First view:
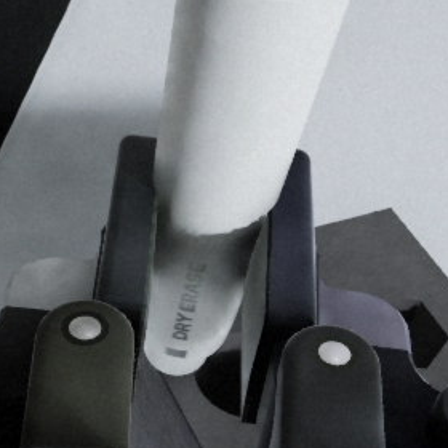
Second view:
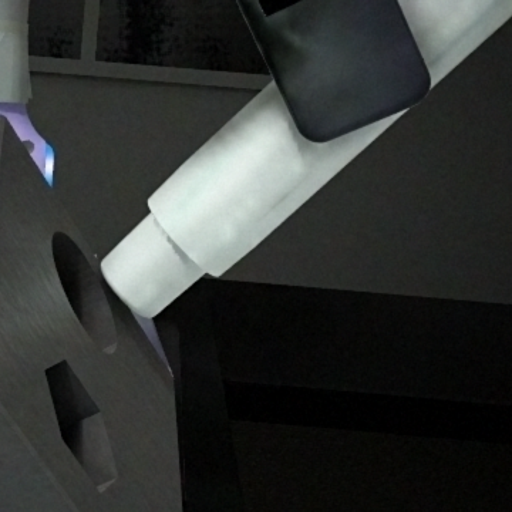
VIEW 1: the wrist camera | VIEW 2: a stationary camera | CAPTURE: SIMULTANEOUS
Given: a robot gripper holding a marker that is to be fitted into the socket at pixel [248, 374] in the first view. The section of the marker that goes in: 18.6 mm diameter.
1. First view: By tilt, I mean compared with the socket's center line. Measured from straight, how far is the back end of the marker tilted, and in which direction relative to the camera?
17°, toward the camera
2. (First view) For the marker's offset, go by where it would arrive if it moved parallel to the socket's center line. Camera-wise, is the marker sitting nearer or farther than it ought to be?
farther
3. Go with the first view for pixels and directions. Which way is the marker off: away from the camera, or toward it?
away
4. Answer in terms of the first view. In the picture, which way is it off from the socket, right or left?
left
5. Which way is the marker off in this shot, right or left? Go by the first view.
It's off to the left.
